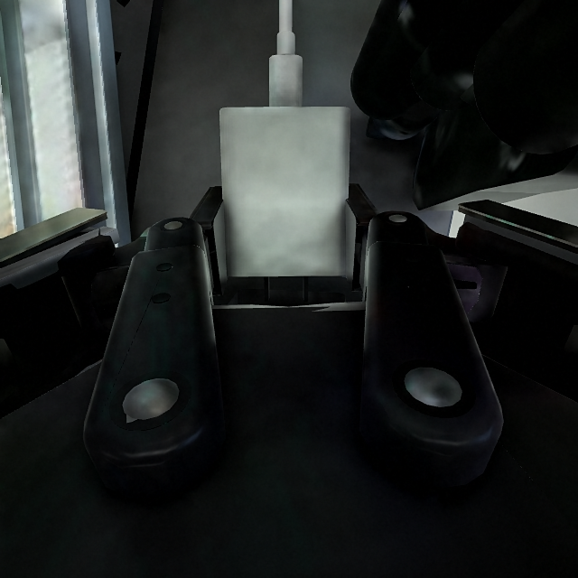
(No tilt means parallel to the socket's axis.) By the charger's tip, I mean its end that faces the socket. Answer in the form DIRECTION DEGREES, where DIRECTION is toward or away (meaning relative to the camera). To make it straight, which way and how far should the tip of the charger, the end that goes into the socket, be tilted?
away 12

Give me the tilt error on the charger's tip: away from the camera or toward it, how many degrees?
Toward the camera, 12°
